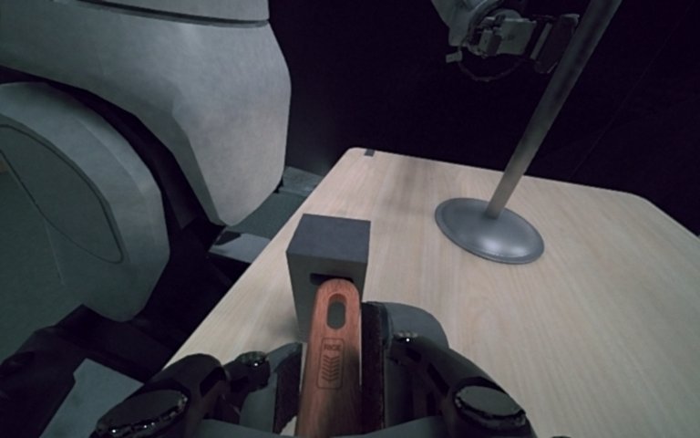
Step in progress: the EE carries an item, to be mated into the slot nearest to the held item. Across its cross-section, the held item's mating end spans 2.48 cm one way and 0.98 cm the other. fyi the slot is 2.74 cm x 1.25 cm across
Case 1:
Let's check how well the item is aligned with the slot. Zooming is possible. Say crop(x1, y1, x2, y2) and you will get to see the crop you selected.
crop(220, 168, 490, 438)
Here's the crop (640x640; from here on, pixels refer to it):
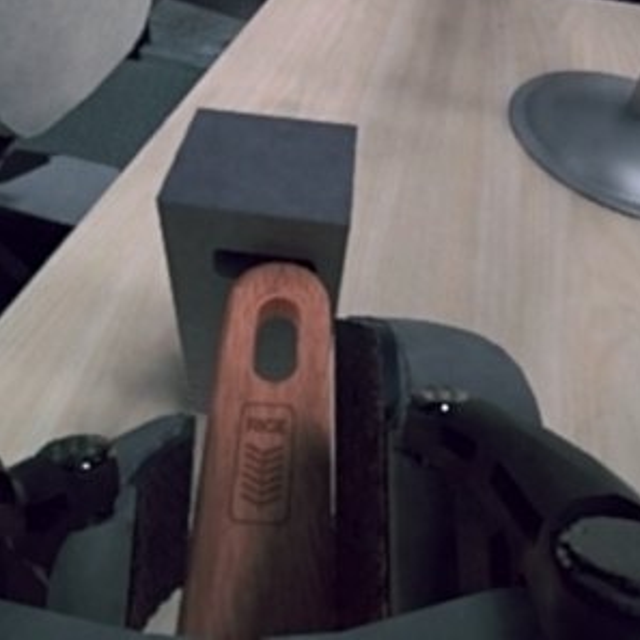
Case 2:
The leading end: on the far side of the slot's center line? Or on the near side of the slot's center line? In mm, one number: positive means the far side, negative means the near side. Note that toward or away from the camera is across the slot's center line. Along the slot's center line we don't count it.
-3.5
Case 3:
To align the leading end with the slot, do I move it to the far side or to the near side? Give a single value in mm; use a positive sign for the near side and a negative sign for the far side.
-3.5
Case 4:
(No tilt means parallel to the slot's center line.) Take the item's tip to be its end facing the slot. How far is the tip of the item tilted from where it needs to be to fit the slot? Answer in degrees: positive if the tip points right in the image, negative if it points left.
-5°
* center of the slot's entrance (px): (263, 269)
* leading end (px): (281, 270)
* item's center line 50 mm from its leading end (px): (264, 499)
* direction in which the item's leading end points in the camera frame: [0.02, -0.64, 0.77]
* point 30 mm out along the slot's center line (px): (240, 382)
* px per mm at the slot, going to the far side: 2.3
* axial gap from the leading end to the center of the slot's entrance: 1.9 mm
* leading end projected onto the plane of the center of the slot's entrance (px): (282, 264)
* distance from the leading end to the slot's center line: 5.7 mm
